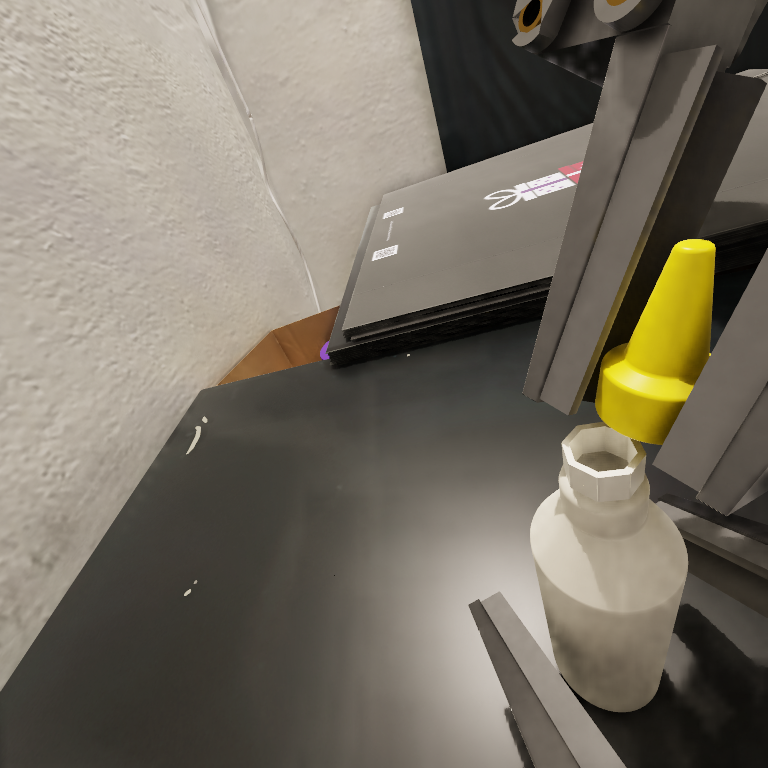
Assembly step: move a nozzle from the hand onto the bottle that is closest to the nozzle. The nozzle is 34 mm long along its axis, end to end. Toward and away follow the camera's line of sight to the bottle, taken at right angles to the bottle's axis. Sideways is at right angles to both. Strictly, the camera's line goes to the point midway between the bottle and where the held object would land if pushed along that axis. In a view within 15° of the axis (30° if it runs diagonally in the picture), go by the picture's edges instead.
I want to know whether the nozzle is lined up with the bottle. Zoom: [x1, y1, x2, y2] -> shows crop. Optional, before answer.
[348, 180, 768, 600]
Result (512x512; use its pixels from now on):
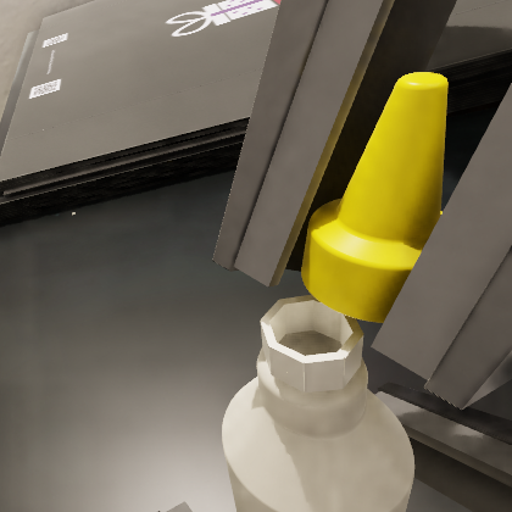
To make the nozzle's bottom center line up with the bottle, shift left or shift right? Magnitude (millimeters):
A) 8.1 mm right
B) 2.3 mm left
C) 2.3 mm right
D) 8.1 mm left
D
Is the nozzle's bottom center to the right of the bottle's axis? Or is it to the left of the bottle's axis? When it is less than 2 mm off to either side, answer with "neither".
right
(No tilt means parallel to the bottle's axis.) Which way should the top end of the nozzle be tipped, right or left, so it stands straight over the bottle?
It should be tipped left.
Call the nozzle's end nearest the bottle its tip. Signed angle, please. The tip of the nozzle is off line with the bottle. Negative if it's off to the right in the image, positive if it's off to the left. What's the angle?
6°
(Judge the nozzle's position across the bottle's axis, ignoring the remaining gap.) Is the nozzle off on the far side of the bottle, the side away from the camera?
Yes
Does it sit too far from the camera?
Yes.
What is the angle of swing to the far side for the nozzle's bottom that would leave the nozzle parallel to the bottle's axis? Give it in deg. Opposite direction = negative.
+5
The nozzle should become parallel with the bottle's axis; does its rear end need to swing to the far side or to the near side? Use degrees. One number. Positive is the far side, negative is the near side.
-5
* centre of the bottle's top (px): (309, 326)
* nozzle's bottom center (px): (368, 282)
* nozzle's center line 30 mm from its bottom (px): (415, 107)
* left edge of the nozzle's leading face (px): (300, 273)
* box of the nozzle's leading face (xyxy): [300, 247, 443, 326]
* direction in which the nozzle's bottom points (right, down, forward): [0.18, 0.80, 0.57]
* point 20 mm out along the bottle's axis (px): (309, 236)
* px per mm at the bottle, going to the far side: 4.4
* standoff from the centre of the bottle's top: 4.5 mm
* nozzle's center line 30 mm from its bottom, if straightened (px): (384, 118)
